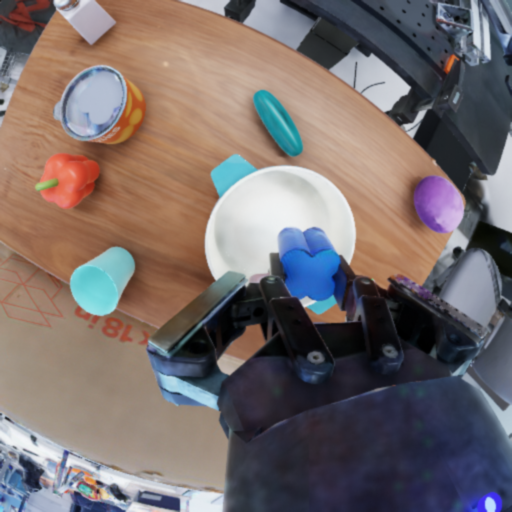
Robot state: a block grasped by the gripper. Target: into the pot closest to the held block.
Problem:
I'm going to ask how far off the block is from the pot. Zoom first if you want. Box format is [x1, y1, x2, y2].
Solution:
[130, 60, 440, 370]
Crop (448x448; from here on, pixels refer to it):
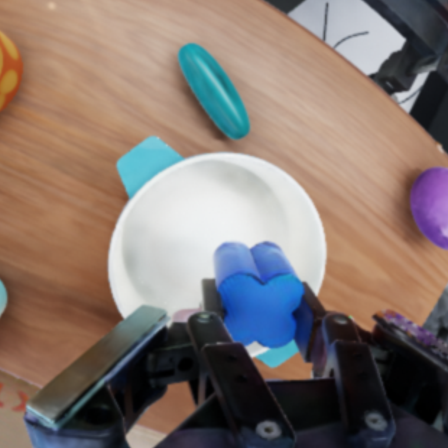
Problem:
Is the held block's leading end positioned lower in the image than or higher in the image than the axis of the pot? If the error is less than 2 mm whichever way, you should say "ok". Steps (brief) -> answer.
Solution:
Leading end at (247, 274), pot at (224, 268)
Gap along the axis ≈ 14.0 mm
Pushed straight in, it lands at (240, 266)
Its miss has a component of 1.8 px toward the top of the picture
Scale that way ≈ 1.75 px/mm
Offset = 1.8 / 1.75 = 1.0 mm
=> ok
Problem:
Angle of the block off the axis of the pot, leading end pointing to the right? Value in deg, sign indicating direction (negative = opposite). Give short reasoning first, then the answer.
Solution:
Leading end at (247, 274)
30 mm back along its center line: (256, 301)
If it were straight, that would be at (266, 296)
The difference has a component of 9.2 px to the left
At about 2.14 px/mm, that's 9.2 / 2.14 = 4.3 mm
Its back end leans asin(4.3 / 30) = 8° that way, so its leading end points to the right
=> 8
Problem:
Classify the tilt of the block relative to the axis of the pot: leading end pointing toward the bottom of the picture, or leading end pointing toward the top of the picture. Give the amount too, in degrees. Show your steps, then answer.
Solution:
Leading end at (247, 274)
30 mm back along its center line: (256, 301)
If it were straight, that would be at (266, 296)
The difference has a component of 5.8 px toward the bottom of the picture
At about 2.1 px/mm, that's 5.8 / 2.1 = 2.8 mm
Its back end leans asin(2.8 / 30) = 5° that way, so its leading end points toward the top of the picture
=> 5° up
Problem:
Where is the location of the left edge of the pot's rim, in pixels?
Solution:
(113, 272)
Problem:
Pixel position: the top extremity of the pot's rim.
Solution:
(227, 157)
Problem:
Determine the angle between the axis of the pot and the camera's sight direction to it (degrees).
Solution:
22
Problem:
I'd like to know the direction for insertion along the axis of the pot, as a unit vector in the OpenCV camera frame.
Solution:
[-0.12, -0.34, 0.93]
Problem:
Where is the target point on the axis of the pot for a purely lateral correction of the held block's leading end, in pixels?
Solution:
(230, 276)
